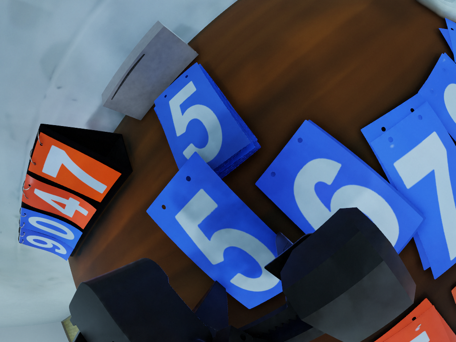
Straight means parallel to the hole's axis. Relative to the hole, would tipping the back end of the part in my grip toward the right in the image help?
No

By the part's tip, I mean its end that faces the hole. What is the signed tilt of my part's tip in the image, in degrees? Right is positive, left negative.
-18.9°

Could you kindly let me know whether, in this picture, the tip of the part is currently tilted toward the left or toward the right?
The tip is tilted toward the left.

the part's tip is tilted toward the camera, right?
yes

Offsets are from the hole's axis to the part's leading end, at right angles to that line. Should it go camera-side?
Yes.

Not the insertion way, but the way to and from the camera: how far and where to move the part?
9.1 mm closer to the camera

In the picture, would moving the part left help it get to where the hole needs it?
Yes

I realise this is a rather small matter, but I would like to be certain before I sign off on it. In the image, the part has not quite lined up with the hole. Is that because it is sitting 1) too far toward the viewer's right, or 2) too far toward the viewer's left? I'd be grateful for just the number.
1
